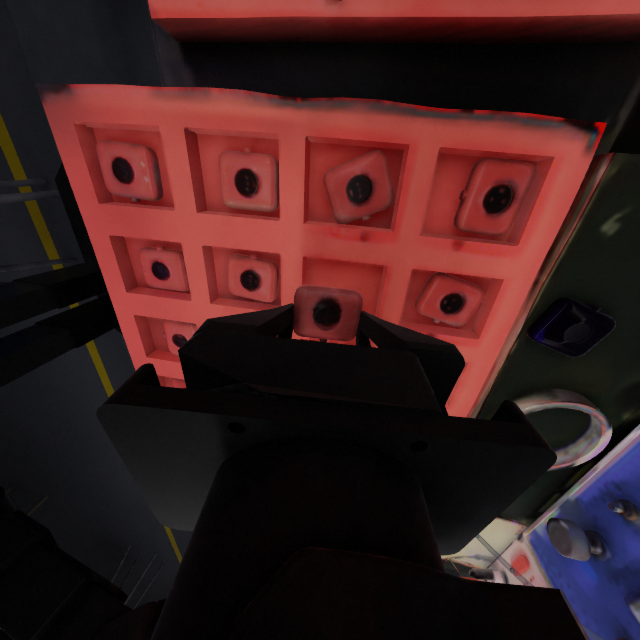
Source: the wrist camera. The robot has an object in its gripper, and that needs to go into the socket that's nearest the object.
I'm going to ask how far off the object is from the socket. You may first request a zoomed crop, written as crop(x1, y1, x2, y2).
crop(230, 180, 440, 390)
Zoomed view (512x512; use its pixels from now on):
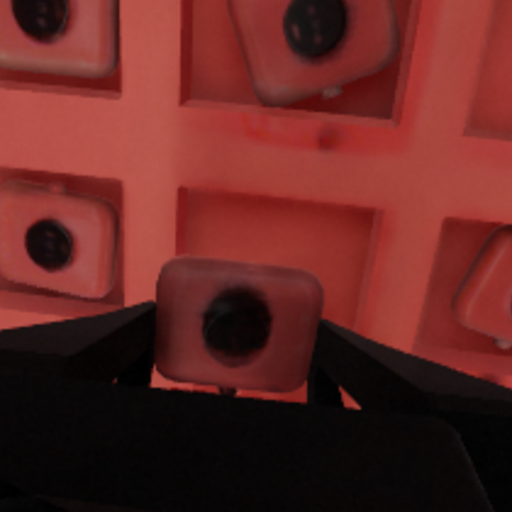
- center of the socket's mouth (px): [271, 274]
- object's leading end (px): [236, 320]
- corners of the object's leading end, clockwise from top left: [160, 249], [327, 268], [303, 382], [154, 366]
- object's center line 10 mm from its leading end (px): [235, 339]
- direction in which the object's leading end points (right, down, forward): [0.05, -0.51, 0.86]
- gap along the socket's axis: 35.1 mm
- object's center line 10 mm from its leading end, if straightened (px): [231, 337]

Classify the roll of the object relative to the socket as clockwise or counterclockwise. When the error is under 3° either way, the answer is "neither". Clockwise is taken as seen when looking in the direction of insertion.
neither

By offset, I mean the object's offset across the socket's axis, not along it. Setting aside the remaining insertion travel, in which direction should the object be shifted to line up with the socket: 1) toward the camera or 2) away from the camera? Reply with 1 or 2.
1

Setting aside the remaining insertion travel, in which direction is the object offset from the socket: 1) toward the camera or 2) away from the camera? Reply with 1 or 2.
2

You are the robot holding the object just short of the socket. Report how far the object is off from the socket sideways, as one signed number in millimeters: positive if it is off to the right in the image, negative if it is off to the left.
-6.8 mm

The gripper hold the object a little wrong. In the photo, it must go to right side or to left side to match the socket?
Right side

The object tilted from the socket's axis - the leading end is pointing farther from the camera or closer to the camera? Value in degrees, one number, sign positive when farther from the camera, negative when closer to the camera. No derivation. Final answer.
-3

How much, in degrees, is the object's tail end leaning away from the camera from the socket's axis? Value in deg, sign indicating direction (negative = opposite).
3

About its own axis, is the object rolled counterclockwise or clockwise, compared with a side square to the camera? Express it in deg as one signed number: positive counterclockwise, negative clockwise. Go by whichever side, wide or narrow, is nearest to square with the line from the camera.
-4
